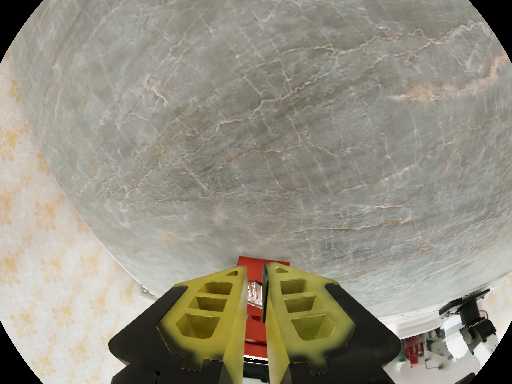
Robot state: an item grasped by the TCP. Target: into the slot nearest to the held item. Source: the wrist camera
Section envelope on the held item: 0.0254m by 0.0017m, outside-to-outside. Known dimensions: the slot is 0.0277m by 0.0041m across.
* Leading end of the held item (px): [256, 305]
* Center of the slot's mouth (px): [257, 318]
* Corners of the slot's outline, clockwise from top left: [240, 313], [274, 318], [273, 322], [239, 317]
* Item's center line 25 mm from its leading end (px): [256, 296]
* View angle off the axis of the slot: 14.6 degrees
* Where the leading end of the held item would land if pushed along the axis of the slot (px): [257, 314]
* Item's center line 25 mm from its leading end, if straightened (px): [255, 293]
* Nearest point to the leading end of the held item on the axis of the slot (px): [256, 309]
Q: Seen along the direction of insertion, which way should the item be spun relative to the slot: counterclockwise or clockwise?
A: It should be spun counterclockwise.
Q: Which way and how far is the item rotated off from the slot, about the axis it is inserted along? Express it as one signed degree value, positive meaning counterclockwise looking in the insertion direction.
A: -12.1°
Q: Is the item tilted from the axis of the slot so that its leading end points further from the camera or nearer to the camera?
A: Further
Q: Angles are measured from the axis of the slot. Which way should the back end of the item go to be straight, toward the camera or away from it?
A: Away from the camera, by 4.7°.
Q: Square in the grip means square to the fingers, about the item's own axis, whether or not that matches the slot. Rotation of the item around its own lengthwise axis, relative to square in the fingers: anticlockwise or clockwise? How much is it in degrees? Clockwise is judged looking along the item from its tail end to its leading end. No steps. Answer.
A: 22.8 degrees clockwise
